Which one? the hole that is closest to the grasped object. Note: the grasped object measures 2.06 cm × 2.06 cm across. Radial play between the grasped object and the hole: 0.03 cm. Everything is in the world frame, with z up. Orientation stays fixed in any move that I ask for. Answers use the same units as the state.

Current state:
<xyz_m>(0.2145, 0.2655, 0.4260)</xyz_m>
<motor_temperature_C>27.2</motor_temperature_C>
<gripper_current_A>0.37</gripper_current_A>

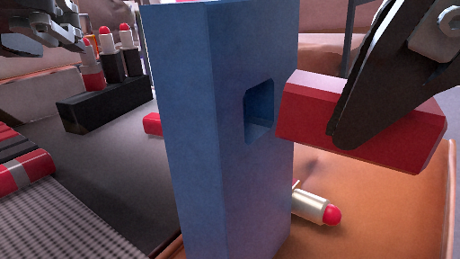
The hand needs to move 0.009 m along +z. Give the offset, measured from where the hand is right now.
(0.0000, 0.0000, 0.0090)
